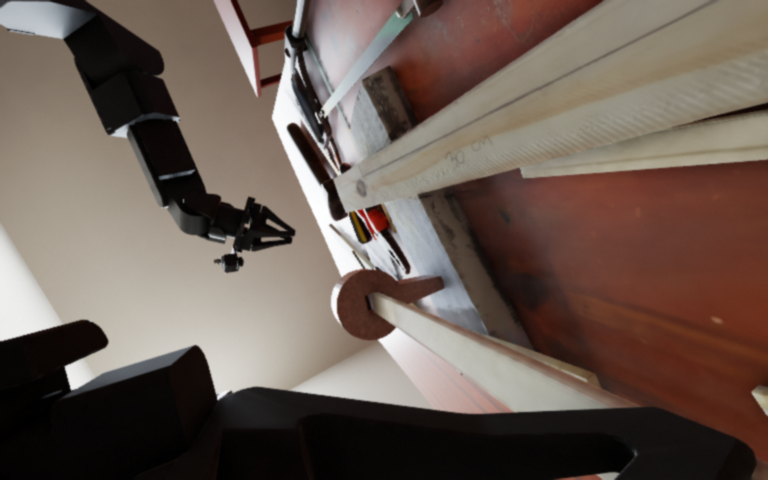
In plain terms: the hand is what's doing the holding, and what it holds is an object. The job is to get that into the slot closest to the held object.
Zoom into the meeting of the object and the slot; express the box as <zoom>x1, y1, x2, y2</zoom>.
<zoom>320, 270, 420, 370</zoom>
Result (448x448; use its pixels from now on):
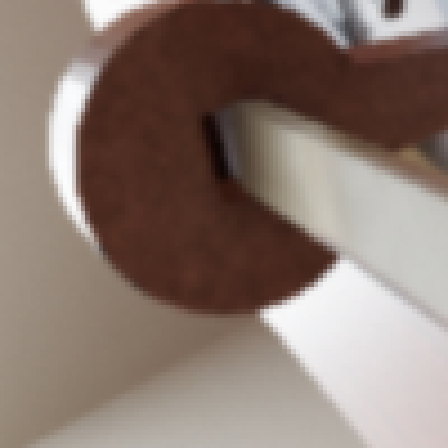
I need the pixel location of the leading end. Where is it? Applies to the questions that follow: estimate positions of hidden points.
[251, 143]
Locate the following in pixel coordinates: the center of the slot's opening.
[231, 155]
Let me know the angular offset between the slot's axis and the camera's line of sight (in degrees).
14
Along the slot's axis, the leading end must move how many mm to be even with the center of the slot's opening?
Hard to tell from nearly end-on: roughly 0 to 7 mm. A look from the side would help.
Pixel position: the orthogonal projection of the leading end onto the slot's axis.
[231, 155]
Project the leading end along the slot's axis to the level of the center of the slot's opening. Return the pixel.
[251, 143]
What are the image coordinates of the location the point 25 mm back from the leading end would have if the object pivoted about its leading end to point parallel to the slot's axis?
[284, 156]
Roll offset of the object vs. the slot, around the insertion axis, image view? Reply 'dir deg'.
cw 10
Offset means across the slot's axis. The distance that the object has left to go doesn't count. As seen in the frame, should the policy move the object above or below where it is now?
Below
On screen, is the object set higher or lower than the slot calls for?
higher
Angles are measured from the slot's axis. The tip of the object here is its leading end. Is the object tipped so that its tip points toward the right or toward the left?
Its tip points toward the right.
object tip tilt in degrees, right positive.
2
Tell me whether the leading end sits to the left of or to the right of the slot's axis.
right
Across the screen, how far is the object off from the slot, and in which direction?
4 mm to the right
